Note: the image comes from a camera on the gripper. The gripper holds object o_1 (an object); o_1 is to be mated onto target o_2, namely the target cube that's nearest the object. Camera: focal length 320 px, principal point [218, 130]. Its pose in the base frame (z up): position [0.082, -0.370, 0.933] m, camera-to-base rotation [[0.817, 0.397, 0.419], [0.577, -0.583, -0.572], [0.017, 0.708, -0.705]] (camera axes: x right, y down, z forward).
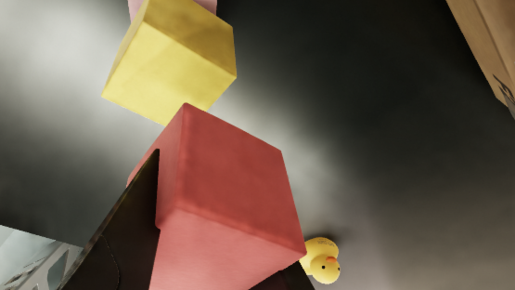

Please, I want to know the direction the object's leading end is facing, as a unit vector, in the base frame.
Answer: [0.04, -0.07, -1.00]
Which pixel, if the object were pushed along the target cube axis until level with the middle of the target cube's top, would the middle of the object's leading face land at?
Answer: [204, 114]
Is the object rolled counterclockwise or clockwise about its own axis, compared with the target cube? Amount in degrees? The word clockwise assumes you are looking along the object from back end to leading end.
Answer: 1° counterclockwise
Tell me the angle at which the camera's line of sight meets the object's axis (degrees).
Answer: 46
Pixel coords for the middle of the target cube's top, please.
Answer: [167, 87]
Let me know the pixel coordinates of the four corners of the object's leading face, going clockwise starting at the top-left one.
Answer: [184, 97], [282, 149], [217, 209], [128, 174]
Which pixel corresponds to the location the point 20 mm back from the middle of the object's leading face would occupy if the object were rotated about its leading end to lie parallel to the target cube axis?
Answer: [202, 219]
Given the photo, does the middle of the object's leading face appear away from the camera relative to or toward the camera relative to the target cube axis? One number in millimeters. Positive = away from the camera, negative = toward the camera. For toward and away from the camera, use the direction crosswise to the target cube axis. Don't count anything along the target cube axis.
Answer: 10.7
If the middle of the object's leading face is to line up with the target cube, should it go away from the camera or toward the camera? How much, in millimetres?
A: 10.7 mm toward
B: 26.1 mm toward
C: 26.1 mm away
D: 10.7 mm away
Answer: A
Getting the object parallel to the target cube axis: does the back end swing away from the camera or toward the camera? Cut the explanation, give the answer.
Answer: away
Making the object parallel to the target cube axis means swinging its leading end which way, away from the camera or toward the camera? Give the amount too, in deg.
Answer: 5° toward
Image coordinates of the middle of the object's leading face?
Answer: [203, 162]
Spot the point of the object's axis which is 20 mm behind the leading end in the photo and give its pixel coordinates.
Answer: [202, 215]
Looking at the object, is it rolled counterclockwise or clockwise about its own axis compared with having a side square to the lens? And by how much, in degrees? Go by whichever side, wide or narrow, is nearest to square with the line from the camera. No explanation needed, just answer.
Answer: 32° clockwise
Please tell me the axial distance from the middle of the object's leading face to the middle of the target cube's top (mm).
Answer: 22.9
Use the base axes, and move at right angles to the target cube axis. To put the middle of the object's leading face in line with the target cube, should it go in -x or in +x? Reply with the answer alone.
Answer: -x
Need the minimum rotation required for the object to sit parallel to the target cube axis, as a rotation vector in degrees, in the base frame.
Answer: [4, 2, 0]
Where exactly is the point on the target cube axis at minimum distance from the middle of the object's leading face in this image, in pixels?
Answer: [159, 135]
